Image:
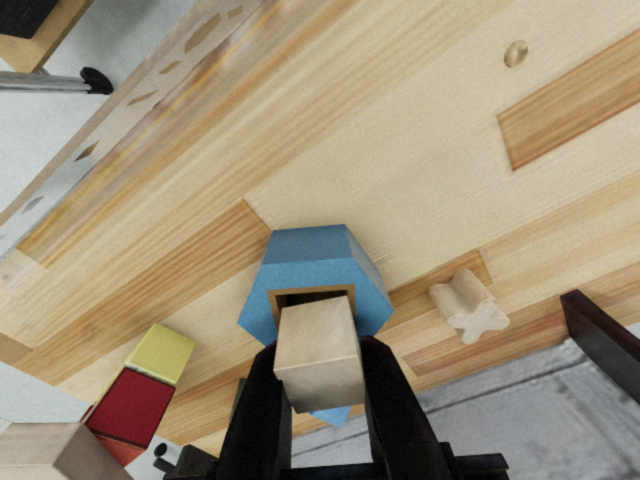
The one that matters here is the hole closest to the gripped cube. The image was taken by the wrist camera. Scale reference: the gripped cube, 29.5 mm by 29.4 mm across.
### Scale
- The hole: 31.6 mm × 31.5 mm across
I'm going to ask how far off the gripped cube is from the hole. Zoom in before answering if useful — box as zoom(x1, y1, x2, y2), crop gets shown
zoom(210, 240, 360, 390)
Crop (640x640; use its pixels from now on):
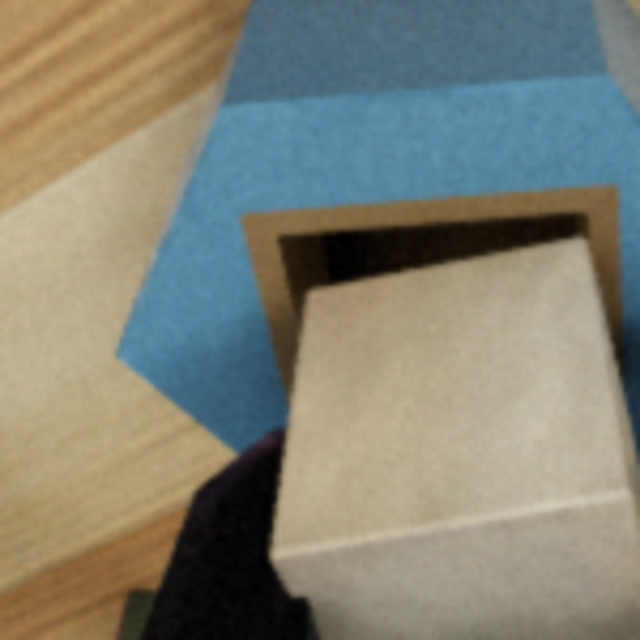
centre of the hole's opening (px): (447, 335)
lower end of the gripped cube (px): (476, 358)
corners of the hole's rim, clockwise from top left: (276, 235), (588, 211), (597, 423), (325, 442)
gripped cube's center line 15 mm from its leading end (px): (481, 480)
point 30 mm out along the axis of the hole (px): (444, 611)
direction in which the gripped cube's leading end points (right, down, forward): [-0.03, -0.49, 0.87]
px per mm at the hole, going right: 9.3
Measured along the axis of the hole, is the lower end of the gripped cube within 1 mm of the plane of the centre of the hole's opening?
yes
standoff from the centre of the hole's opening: 0.5 mm
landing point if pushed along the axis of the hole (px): (476, 355)
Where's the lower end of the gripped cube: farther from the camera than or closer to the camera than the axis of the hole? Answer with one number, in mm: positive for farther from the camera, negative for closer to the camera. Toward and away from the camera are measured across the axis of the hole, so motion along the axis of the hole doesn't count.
3.0
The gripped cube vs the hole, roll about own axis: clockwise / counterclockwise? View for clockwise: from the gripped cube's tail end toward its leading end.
counterclockwise
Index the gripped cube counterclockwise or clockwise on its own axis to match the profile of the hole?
clockwise
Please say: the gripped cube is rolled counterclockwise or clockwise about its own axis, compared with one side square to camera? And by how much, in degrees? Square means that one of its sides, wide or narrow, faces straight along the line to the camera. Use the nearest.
11° counterclockwise
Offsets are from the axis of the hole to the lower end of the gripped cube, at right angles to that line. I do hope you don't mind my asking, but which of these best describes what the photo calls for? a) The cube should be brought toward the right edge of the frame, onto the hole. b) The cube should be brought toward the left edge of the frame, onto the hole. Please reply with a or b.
b
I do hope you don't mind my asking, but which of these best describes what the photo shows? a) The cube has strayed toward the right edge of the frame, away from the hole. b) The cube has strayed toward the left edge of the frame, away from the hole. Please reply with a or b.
a
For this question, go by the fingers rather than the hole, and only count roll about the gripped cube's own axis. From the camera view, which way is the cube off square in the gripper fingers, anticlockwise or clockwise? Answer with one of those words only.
anticlockwise
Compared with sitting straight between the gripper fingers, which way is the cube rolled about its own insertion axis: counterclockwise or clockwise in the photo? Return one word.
counterclockwise
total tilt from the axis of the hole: 1°
